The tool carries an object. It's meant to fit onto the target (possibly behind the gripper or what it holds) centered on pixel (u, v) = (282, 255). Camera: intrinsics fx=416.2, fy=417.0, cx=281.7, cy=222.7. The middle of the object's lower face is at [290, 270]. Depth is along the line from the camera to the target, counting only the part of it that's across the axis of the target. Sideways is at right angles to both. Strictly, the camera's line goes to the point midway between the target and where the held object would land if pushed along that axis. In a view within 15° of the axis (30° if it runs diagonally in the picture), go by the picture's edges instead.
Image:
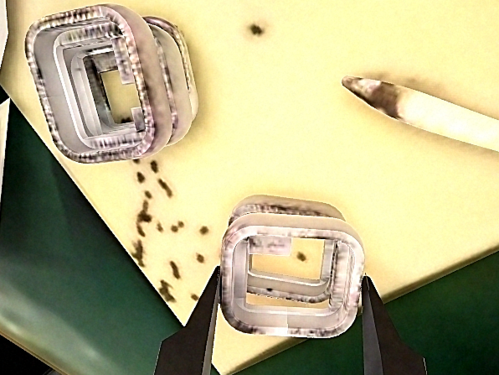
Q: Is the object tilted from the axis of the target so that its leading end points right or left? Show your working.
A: Leading end at [290, 270]
10 mm back along its center line: [291, 282]
If it were straight, that would be at [285, 283]
The difference has a component of 5.6 px right
At about 2.92 px/mm, that's 5.6 / 2.92 = 1.9 mm
Its rear end leans asin(1.9 / 10) = 11° that way, so its leading end points left
Answer: Left
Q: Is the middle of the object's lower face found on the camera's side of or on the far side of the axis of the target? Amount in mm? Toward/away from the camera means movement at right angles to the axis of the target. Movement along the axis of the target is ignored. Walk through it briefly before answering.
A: Leading end at [290, 270], target at [282, 255]
Gap along the axis ≈ 17.6 mm
Pushed straight on, it lands at [298, 250]
Its miss has a component of 10.4 px towards the camera
Scale that way ≈ 2.21 px/mm
Offset = 10.4 / 2.21 = 4.7 mm
Answer: Camera's side, 4.7 mm
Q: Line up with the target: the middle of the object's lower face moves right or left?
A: Left
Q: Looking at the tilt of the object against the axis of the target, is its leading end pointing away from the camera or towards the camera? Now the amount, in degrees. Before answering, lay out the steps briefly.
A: Leading end at [290, 270]
10 mm back along its center line: [291, 282]
If it were straight, that would be at [285, 283]
The difference has a component of 2.9 px towards the camera
At about 2.55 px/mm, that's 2.9 / 2.55 = 1.1 mm
Its rear end leans asin(1.1 / 10) = 6° that way, so its leading end points away from the camera
Answer: Away, 6°
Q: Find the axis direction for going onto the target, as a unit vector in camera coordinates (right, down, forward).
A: [0.20, -0.34, 0.92]
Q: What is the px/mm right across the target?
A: 2.4
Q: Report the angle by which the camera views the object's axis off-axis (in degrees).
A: 25°
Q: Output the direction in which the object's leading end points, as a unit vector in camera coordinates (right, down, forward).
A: [-0.02, -0.31, 0.95]
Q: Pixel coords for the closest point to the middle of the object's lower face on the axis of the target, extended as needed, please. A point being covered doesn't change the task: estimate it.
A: [273, 274]
